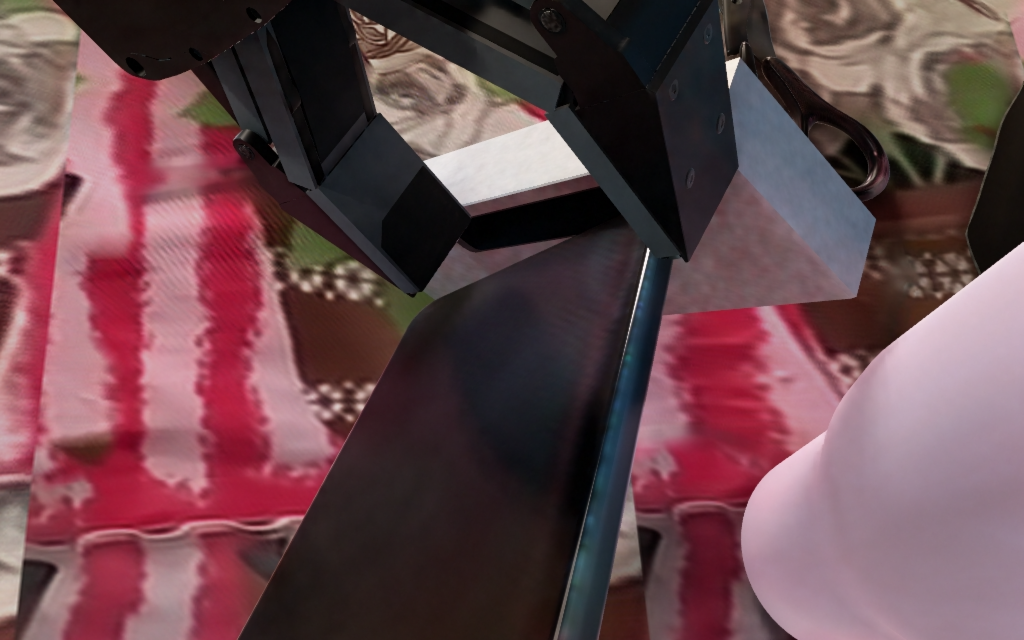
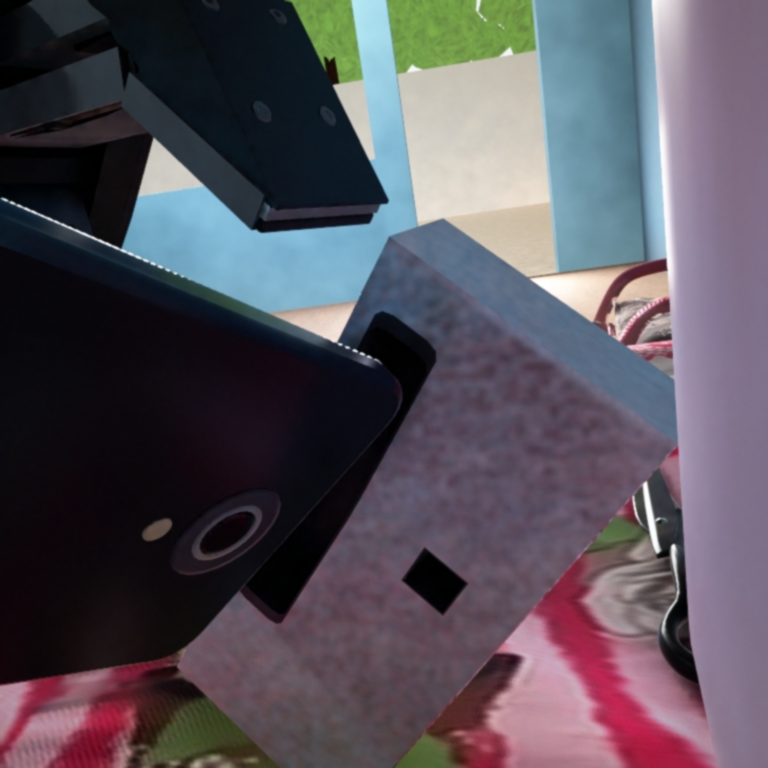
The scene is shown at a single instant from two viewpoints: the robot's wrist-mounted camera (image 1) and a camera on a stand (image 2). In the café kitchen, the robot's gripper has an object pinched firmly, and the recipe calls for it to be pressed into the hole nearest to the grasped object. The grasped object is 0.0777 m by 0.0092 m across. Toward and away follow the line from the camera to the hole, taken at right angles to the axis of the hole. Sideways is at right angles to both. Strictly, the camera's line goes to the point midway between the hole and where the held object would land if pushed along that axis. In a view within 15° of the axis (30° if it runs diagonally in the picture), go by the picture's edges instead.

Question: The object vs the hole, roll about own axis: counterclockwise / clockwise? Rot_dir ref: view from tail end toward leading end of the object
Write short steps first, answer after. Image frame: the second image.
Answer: Across its leading end, its midline runs from (184, 630) to (393, 395)
Matched to the hole, that would run from (187, 636) to (388, 390)
So it's rolled about 3° clockwise
=> clockwise
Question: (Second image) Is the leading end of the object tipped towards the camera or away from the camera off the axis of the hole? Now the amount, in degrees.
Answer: 19° away
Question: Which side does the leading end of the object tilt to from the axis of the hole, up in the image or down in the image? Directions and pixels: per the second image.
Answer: down
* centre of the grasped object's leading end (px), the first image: (541, 265)
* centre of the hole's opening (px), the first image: (559, 218)
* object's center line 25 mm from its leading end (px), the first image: (518, 322)
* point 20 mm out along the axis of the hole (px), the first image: (533, 283)
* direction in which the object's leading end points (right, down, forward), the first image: [0.24, -0.58, 0.78]
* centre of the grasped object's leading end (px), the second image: (284, 518)
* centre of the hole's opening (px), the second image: (324, 489)
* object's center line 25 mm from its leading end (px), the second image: (199, 512)
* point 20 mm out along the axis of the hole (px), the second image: (267, 532)
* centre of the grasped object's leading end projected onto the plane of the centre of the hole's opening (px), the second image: (324, 488)
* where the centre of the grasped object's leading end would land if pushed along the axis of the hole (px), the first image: (560, 217)
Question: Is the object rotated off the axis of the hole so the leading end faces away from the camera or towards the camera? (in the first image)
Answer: away
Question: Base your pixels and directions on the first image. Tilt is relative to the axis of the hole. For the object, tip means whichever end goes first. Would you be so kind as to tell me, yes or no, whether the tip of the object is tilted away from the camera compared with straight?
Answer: Yes
